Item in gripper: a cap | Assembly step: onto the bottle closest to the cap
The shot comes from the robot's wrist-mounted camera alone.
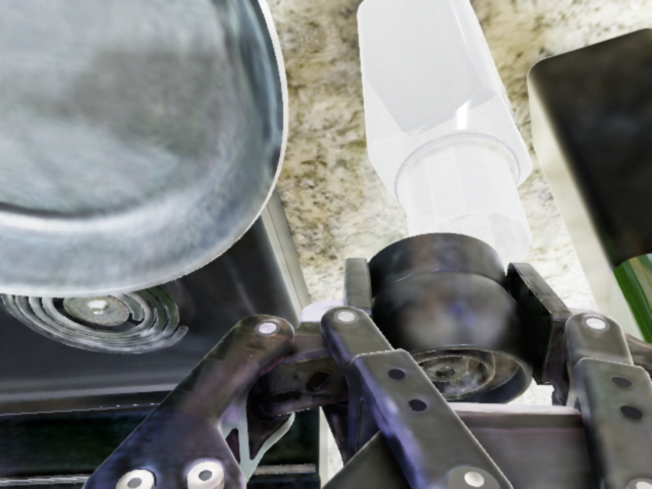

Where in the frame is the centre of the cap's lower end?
(431, 278)

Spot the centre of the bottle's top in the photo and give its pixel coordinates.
(471, 249)

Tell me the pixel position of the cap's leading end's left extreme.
(363, 289)

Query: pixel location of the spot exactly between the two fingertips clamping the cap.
(434, 281)

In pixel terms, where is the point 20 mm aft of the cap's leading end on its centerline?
(438, 329)

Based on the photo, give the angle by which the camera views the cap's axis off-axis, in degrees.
54

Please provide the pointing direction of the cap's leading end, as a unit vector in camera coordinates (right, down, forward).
[0.01, -0.76, 0.65]

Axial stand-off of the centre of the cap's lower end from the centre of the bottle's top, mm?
11.6 mm

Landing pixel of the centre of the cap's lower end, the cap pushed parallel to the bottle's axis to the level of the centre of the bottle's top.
(426, 251)

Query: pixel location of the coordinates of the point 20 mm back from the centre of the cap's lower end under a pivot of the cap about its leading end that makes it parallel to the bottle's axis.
(439, 329)

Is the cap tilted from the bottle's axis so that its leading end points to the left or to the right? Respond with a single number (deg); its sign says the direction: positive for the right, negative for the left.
0

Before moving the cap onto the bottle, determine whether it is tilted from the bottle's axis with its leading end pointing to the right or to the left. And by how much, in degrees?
0°

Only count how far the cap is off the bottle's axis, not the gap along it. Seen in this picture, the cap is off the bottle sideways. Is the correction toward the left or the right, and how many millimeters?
Toward the right, 15.0 mm

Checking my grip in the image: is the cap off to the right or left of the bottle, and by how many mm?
Left, 15.0 mm

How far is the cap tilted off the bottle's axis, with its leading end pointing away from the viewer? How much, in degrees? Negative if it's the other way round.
+1

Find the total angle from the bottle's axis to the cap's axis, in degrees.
1
